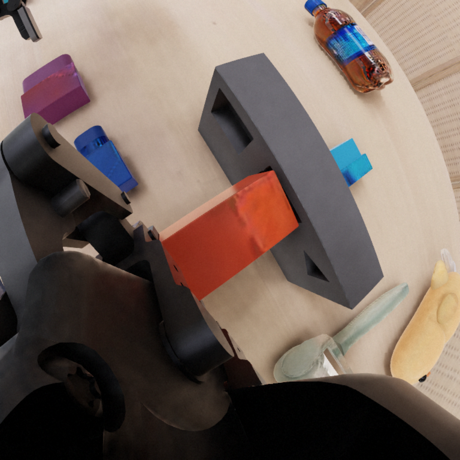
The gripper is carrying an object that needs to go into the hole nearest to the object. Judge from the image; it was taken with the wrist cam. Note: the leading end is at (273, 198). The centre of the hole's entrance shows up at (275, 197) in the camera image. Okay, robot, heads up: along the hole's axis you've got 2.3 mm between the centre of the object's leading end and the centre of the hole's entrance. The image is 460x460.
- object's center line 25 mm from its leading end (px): (242, 219)
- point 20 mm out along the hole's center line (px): (250, 213)
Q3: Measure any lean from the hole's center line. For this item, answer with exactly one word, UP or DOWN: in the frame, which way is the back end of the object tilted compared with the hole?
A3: DOWN
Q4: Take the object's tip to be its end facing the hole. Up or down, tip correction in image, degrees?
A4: Down 2°
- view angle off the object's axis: 62 degrees
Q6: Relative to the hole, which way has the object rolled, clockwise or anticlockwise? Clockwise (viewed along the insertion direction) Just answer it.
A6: clockwise
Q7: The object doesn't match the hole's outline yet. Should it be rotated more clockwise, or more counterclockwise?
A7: It should be rotated more counterclockwise.
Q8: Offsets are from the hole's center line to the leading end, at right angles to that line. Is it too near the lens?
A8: Yes
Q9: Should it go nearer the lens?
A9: No
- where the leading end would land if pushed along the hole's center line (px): (276, 196)
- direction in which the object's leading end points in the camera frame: [0.80, -0.55, 0.25]
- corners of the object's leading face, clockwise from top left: (249, 175), (274, 169), (300, 225), (273, 221)
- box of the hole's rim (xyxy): [251, 165, 302, 223]
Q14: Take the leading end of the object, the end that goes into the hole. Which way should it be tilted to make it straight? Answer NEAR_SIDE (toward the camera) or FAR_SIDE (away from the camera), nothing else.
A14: NEAR_SIDE
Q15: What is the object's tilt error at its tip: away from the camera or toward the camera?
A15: The tip is off by 4° away from the camera.
